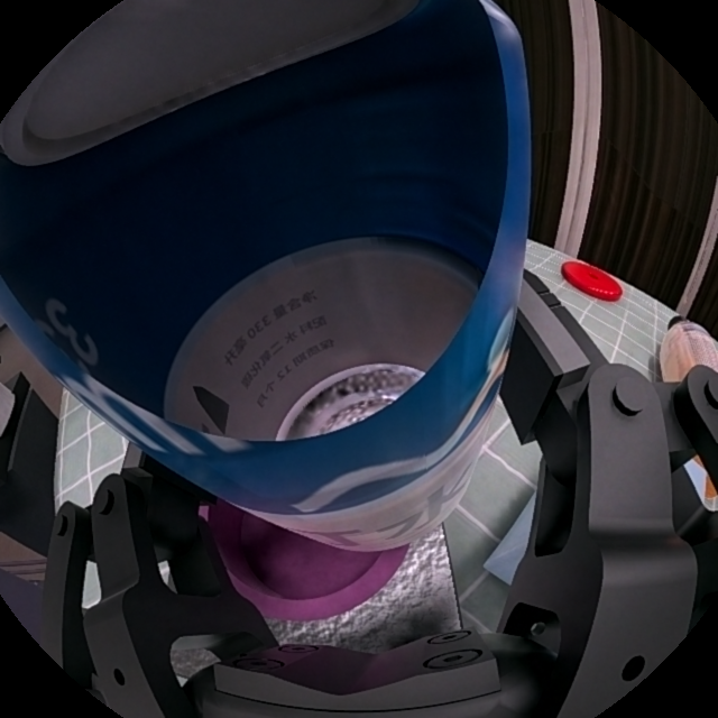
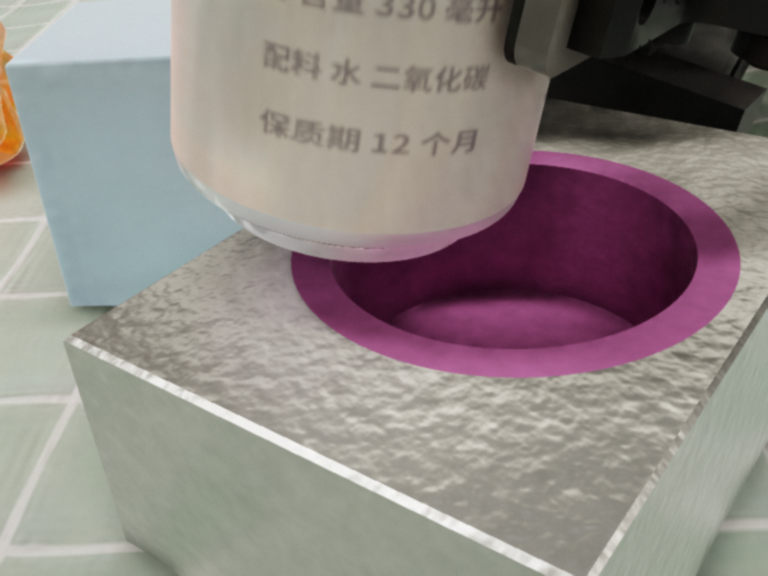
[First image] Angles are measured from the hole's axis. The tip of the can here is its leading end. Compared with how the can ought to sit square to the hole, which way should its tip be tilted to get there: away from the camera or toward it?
Toward it

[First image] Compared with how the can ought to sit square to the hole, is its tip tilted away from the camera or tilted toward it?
Away from the camera

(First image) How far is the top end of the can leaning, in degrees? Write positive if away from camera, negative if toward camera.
-3°

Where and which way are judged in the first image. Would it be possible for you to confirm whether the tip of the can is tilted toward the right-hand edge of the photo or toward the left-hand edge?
It is tilted toward the right-hand edge.

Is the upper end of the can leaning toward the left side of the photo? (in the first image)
Yes

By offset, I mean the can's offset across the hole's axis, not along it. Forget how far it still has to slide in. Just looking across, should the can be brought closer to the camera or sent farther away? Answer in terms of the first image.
closer

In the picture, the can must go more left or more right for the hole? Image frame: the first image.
More left

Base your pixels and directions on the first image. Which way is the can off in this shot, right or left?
It's off to the right.
